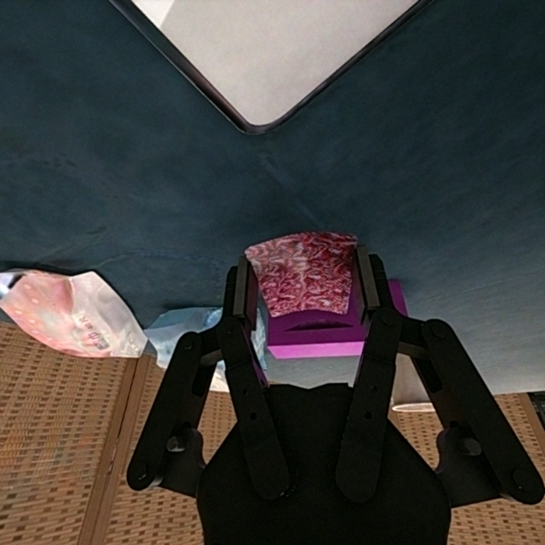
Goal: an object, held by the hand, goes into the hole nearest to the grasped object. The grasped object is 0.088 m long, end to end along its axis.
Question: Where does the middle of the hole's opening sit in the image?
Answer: (317, 324)
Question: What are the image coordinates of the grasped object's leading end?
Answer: (308, 312)
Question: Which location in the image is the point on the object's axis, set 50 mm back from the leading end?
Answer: (304, 277)
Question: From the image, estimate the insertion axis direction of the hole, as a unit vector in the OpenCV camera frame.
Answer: [0.23, 0.53, 0.82]
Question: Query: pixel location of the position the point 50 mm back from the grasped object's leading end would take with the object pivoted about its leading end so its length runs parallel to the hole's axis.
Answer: (298, 279)
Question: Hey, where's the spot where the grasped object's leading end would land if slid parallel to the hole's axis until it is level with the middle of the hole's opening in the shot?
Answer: (312, 327)
